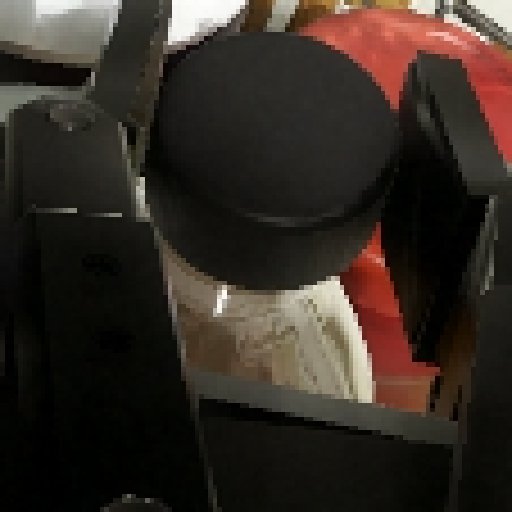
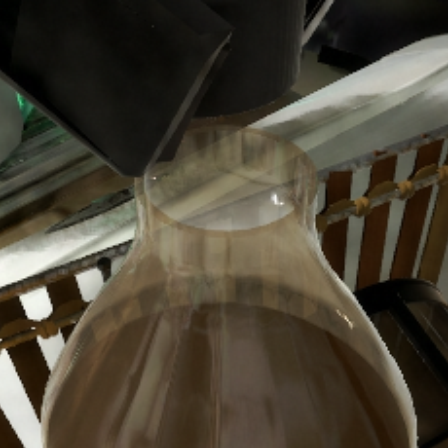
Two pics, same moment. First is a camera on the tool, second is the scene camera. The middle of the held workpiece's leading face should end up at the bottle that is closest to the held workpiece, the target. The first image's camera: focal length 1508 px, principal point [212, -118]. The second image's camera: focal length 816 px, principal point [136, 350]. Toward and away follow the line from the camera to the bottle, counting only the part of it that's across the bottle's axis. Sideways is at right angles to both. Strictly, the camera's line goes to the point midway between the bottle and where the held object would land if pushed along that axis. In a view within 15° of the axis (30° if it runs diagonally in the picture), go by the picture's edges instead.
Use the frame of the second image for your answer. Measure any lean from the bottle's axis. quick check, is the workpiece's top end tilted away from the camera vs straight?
yes
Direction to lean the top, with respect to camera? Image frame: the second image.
Toward the camera.
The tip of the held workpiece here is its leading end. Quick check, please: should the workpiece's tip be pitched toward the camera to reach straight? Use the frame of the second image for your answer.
No
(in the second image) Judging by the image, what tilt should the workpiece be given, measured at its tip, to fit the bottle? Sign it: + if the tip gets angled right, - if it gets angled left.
3°
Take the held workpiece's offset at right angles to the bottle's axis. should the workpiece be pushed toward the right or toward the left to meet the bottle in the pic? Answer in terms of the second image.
toward the right
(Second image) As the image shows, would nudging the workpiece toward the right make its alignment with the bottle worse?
No
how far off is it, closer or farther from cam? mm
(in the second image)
farther, 3.9 mm
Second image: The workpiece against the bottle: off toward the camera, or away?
away
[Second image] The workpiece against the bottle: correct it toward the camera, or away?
toward the camera
